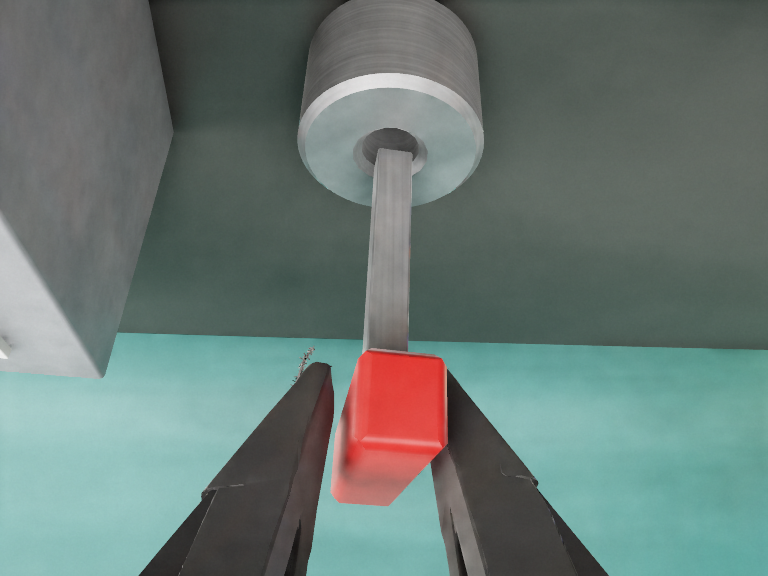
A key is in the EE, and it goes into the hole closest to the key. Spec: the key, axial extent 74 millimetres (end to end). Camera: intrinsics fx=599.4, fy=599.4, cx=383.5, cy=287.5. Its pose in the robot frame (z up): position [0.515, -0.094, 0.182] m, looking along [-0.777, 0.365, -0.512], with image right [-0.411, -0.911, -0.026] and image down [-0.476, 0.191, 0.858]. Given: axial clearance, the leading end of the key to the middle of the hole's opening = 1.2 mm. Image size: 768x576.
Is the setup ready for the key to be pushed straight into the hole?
Yes. It's lined up and straight, so guide it straight in.
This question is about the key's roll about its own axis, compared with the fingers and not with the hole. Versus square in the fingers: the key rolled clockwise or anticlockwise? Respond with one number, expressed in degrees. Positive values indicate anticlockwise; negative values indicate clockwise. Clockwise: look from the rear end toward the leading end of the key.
-9
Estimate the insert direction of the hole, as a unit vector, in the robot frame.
[0.00, 0.00, -1.00]
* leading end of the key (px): (393, 160)
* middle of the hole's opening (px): (390, 155)
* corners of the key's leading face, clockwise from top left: (378, 145), (413, 150), (406, 173), (373, 168)
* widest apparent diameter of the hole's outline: 70 px
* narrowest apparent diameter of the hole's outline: 49 px
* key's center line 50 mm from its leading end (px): (384, 356)
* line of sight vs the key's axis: 48°
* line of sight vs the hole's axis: 47°
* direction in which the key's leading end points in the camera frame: [0.04, -0.87, 0.50]
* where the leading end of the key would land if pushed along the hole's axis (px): (393, 156)
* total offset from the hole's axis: 0.8 mm
